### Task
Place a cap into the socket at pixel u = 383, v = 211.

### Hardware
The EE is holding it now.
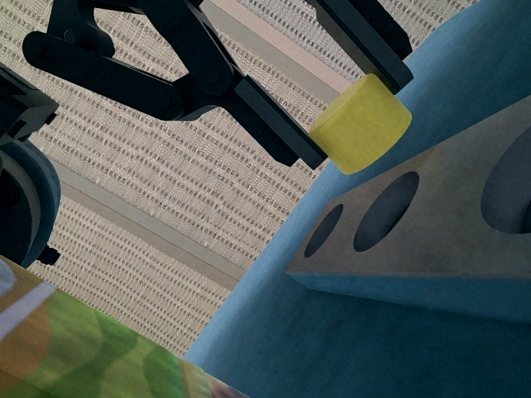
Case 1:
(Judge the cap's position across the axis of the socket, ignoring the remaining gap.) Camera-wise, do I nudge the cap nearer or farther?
nearer

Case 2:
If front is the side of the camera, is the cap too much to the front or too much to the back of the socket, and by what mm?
Too much to the back, 15.7 mm.

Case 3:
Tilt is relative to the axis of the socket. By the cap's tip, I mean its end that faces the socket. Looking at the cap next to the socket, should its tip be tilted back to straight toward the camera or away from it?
Its tip should be tilted back toward the camera.

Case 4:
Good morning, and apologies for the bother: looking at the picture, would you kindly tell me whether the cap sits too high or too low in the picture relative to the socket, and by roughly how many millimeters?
Too high, by 16.4 mm

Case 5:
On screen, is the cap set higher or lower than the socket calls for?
higher

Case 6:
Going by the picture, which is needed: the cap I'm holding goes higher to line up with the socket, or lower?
lower

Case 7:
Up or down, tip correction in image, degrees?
Up 10°
